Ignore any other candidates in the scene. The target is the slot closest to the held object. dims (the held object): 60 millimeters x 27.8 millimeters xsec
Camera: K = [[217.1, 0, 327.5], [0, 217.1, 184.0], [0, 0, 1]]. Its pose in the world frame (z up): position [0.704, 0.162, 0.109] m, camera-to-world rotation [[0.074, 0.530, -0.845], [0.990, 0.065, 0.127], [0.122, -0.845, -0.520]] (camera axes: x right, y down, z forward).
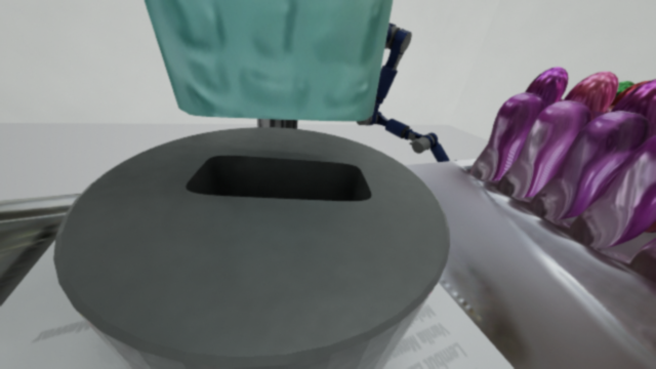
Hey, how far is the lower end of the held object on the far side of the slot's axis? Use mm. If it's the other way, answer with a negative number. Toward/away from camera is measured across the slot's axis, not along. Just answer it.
10

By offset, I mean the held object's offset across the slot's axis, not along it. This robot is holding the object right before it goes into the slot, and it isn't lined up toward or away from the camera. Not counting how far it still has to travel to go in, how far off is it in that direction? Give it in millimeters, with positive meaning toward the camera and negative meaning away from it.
-10 mm

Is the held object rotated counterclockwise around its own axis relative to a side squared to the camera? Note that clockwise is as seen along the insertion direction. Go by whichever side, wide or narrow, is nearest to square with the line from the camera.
No

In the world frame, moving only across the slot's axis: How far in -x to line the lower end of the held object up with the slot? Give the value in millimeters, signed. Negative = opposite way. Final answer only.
-10

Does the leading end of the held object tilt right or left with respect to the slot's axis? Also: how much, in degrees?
4° right

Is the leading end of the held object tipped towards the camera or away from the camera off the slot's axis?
Away

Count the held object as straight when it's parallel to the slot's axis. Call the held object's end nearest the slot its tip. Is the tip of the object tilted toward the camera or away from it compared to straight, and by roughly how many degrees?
Away from the camera, 2°

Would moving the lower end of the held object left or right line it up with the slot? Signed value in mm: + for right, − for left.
2

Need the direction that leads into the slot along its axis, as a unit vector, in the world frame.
[0.00, 0.00, -1.00]

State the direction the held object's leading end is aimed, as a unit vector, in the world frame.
[-0.04, 0.07, -1.00]

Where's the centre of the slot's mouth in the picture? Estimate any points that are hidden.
(286, 175)

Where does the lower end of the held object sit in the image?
(283, 108)

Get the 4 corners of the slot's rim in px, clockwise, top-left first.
(212, 153), (358, 164), (376, 203), (177, 193)

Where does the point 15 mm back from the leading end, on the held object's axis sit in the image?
(280, 59)

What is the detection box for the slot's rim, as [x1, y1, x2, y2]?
[177, 153, 376, 203]

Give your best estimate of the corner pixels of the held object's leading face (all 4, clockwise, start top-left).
(173, 117), (209, 95), (358, 101), (375, 124)

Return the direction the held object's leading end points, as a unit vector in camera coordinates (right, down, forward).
[-0.06, 0.82, 0.56]

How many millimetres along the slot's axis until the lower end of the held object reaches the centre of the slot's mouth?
22 mm

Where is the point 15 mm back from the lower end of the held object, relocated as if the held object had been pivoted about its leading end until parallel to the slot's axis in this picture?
(283, 59)

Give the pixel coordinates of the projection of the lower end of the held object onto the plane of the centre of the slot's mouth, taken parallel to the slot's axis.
(282, 163)
